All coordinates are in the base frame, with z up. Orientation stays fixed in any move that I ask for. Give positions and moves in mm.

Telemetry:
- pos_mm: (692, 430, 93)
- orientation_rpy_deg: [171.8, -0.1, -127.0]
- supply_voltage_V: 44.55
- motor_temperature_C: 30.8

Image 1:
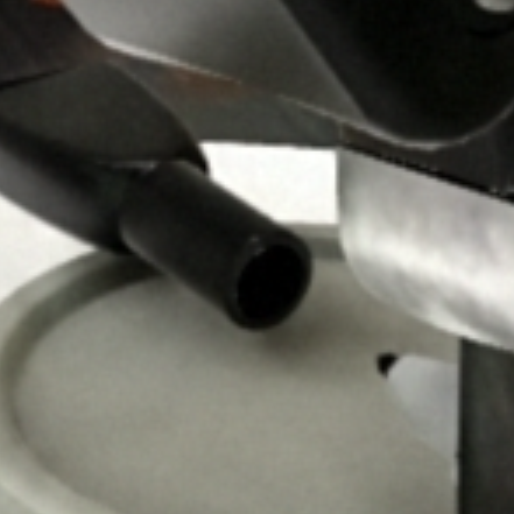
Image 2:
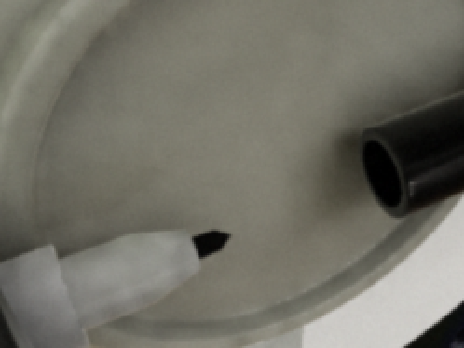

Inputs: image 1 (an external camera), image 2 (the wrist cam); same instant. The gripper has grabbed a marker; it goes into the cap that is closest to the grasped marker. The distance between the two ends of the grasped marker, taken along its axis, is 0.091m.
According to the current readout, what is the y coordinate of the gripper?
430 mm
